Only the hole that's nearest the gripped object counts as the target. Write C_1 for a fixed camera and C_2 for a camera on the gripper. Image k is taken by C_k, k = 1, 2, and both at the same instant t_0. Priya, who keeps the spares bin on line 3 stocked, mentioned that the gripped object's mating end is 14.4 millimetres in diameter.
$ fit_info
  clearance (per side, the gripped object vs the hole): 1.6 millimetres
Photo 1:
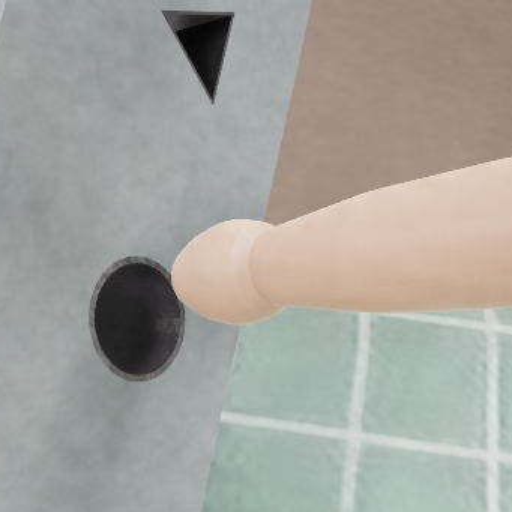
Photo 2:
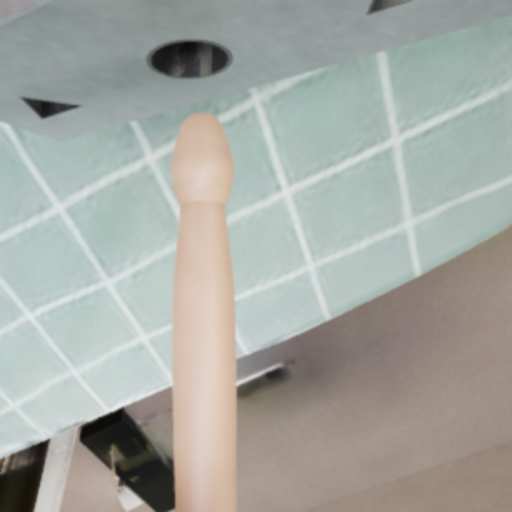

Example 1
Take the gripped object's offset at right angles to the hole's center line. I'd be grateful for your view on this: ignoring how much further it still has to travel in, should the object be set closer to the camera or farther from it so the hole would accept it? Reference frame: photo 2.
farther

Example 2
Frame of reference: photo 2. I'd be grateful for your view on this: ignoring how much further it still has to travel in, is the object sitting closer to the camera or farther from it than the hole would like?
closer

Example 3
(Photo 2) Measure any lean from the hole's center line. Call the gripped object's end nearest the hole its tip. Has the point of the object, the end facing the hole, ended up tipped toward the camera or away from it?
Away from it

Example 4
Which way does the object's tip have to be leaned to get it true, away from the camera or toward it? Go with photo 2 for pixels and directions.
Toward

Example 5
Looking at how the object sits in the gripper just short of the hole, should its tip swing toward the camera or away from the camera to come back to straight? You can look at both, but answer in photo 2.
Its tip should swing 5° toward the camera.

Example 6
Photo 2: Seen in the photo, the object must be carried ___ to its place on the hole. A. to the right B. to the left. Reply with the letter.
B
